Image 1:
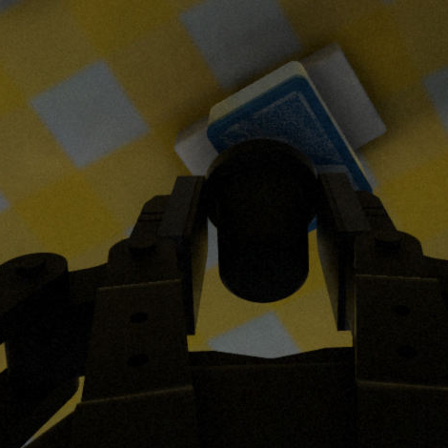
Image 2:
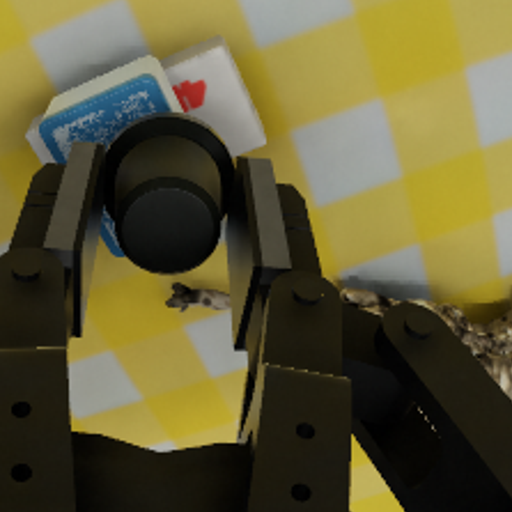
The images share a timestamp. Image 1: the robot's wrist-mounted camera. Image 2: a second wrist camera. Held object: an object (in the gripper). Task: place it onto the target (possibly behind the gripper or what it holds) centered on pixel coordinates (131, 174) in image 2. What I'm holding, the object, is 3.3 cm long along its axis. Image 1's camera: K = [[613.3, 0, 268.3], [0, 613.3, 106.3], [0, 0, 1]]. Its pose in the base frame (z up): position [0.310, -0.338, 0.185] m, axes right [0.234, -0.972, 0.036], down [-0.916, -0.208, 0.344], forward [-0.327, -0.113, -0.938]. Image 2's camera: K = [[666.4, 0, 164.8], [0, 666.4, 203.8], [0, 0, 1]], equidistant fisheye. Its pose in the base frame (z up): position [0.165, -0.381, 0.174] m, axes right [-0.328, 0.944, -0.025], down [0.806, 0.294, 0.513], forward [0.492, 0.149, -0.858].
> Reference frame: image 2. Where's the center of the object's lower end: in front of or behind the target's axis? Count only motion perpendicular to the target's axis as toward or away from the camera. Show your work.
Image 2: leading end at x=167, y=174, target at x=131, y=174
Image 1: leading end at x=261, y=184, target at x=291, y=165
Let g be the gap along the axis, d the offset away from image 2's camera, and s the offset to the right in image 2
s ≈ 8.5 mm
In image 2 it looks -1.2 mm out along the axis: 0.48 g + 0.88 d - 0.05 s = -1.2
In image 1 it looks 3.8 mm out along the axis: 0.44 g - 0.89 d - 0.14 s = 3.8
Solving: g = 4.5 mm, d = -3.4 mm
=> in front
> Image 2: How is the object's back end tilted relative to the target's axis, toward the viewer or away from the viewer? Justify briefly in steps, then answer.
Leading end at x=167, y=174
30 mm back along its center line: x=167, y=224
If it were straight, that would be at x=163, y=247
The difference has a component of 22.3 px toward the viewer
At about 4.29 px/mm, that's 22.3 / 4.29 = 5.2 mm
Its back end leans asin(5.2 / 30) = 10° that way, so its leading end points away from the viewer
=> toward
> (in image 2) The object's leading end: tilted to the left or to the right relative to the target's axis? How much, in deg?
0 degrees
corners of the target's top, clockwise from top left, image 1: x=201, y=131, x=303, y=73, x=377, y=197, x=281, y=248
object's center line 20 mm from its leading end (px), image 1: x=263, y=235
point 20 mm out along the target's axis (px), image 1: x=297, y=200
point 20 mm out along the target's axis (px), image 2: x=125, y=218
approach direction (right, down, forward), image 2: [0.02, -0.51, 0.86]
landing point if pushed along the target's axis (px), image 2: x=167, y=165
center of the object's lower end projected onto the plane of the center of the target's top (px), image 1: x=261, y=177
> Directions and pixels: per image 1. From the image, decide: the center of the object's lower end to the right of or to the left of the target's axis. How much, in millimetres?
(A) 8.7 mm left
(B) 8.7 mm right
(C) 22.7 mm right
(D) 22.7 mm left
A
